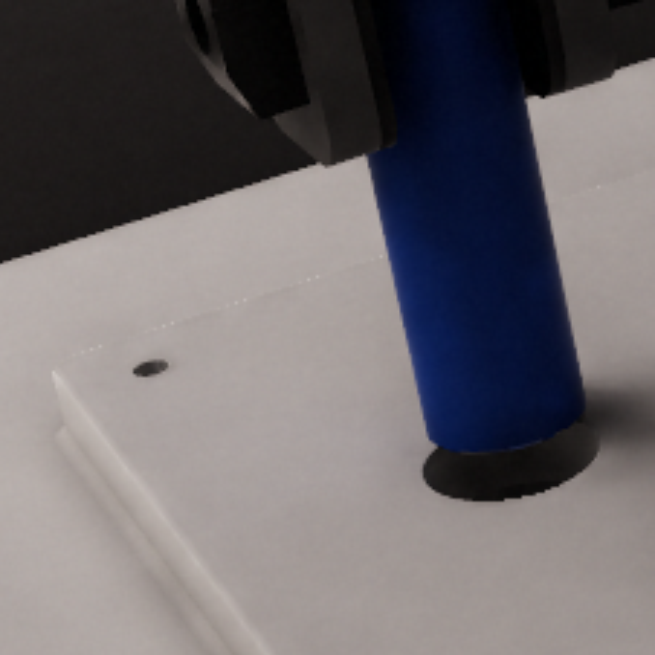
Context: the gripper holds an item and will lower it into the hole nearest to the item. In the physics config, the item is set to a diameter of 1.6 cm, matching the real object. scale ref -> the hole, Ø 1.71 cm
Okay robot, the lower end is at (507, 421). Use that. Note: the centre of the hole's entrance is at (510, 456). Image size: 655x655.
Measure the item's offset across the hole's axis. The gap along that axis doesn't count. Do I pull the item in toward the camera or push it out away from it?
Pull it in toward the camera, 6 mm.
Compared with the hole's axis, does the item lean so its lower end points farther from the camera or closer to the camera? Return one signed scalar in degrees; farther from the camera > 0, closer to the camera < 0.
-4
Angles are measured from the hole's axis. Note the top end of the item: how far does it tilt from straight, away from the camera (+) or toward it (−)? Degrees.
4°
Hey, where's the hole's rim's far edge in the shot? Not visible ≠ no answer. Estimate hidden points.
(503, 418)
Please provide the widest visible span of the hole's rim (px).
177
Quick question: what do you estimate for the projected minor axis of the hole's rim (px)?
79
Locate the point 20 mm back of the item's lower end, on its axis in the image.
(468, 233)
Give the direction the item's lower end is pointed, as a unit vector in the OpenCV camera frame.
[0.21, 0.88, 0.43]
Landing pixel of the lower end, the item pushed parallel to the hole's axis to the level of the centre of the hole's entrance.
(508, 427)
